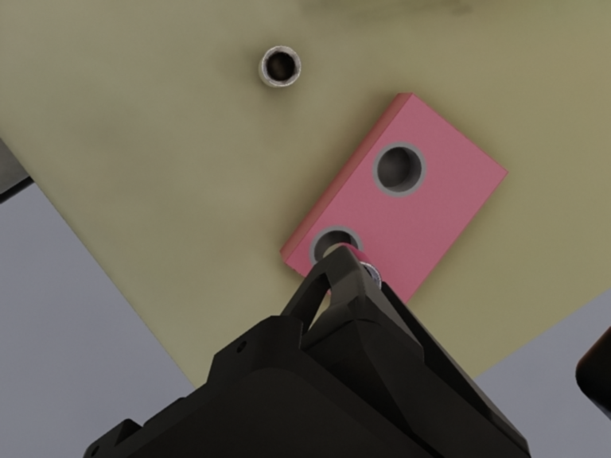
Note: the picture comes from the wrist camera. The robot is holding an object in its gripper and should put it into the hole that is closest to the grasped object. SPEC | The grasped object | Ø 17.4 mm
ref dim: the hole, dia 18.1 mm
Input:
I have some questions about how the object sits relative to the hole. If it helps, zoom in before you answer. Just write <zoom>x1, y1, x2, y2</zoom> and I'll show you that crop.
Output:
<zoom>280, 200, 400, 320</zoom>
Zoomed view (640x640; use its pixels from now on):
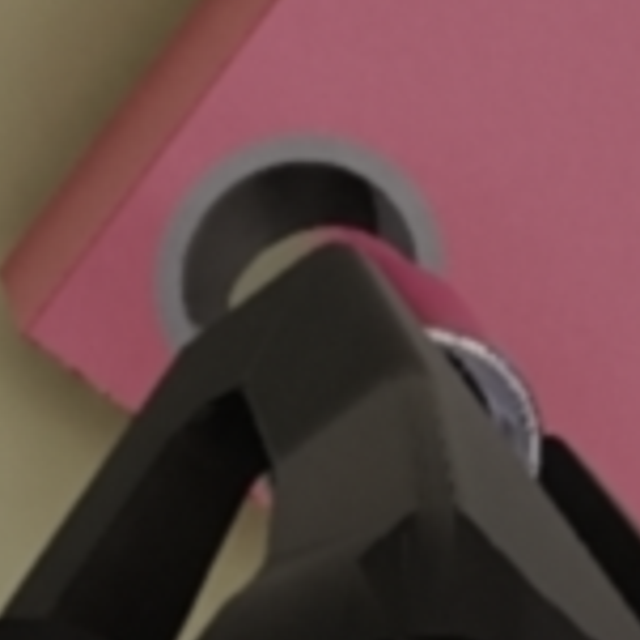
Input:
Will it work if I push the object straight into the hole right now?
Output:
Not yet. Tilt the object's back end 5.3° up in the image, pivoting on its leading end. Move the object 2.3 mm right and 2.0 mm down in the image. Then guide it straight in.
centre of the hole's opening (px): (300, 279)
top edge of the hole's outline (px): (301, 160)
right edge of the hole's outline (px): (418, 275)
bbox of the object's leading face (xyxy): [222, 225, 425, 423]
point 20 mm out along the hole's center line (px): (352, 347)
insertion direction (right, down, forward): [-0.13, -0.20, 0.97]
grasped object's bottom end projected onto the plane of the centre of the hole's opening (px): (271, 254)
